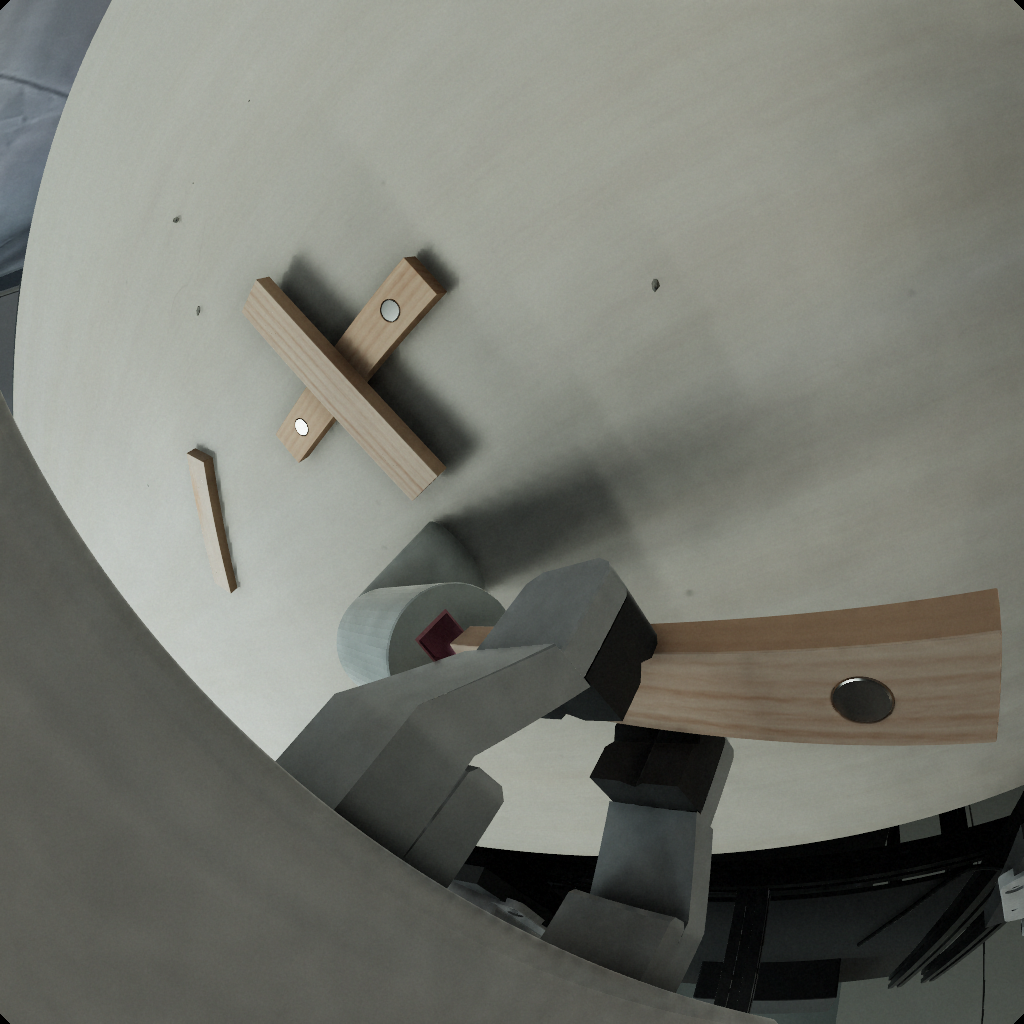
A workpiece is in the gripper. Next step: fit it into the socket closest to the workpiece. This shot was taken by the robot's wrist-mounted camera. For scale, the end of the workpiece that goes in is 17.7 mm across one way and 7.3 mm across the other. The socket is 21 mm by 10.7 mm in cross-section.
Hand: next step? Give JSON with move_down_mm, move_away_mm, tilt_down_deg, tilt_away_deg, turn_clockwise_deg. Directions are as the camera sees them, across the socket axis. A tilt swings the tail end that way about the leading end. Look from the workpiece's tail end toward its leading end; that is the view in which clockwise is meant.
{"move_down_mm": -0.6, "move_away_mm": -1.8, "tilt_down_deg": 2, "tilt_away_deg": -1, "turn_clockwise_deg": -7}
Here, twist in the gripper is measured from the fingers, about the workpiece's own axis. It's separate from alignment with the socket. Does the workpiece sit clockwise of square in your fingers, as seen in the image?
Yes
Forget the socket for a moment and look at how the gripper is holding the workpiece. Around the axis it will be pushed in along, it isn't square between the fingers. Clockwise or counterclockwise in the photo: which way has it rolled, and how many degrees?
clockwise, 8 degrees
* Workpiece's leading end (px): (478, 662)
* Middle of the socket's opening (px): (457, 656)
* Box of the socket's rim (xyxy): [418, 612, 494, 698]
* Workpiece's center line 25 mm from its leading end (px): (542, 669)
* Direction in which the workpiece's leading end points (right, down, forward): [-0.58, 0.19, 0.79]
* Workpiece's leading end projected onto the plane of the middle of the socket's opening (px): (463, 659)
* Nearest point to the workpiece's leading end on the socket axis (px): (472, 659)
